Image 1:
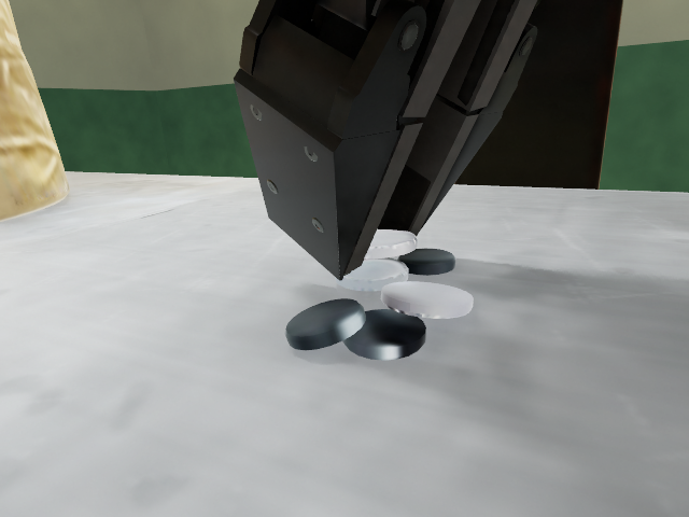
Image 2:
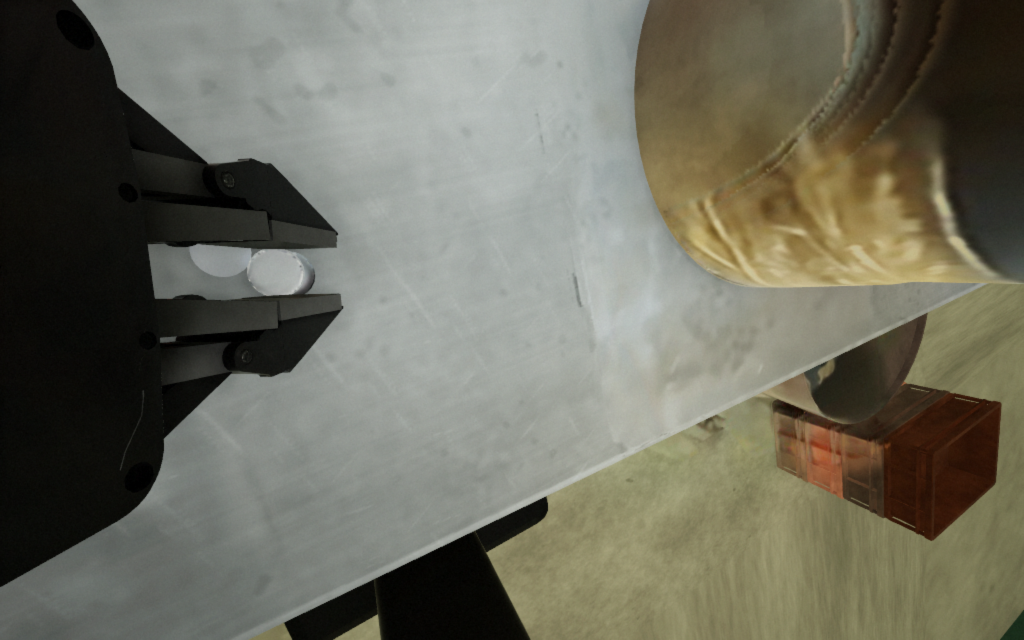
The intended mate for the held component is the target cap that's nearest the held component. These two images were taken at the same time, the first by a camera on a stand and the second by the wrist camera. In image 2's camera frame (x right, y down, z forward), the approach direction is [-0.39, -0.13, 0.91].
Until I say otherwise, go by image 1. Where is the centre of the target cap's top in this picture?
[371, 267]

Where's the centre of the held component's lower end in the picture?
[378, 248]

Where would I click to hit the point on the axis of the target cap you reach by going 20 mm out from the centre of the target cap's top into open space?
[368, 190]

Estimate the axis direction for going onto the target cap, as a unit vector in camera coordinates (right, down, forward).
[0.05, 0.95, 0.31]

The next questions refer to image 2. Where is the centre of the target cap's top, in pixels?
[288, 274]

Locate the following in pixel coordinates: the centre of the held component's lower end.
[277, 272]

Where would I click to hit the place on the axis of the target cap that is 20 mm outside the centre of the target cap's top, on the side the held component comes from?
[282, 276]

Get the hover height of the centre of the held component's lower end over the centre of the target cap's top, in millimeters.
6.1

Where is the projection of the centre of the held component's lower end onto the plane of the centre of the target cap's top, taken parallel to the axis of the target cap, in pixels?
[279, 272]

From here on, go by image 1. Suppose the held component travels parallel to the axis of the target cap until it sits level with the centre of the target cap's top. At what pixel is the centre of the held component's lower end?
[378, 270]

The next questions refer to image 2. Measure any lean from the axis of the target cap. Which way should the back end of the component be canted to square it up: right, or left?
It should be canted left.

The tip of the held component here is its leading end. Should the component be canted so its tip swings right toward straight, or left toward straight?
Right

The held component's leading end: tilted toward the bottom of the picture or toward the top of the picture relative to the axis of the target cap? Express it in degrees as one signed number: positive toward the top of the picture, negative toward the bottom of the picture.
0

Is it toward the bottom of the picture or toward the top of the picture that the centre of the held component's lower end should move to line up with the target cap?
Down
